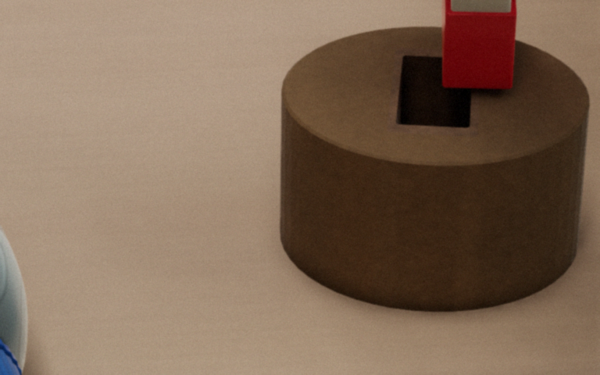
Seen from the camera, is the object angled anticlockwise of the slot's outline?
Yes
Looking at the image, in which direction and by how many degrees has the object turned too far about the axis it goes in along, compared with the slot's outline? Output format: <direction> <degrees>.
counterclockwise 2.4
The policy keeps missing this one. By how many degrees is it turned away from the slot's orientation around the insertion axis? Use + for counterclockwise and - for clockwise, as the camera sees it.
2.4°
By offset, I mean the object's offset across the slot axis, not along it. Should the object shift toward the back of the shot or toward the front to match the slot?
Toward the front
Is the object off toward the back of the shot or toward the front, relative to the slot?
Toward the back
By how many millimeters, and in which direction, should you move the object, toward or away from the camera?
17.3 mm toward the camera
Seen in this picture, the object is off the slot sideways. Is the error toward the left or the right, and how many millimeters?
Toward the right, 9.7 mm
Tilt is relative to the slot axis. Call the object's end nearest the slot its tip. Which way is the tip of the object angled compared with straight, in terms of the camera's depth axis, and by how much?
Away from the camera, 7.1°
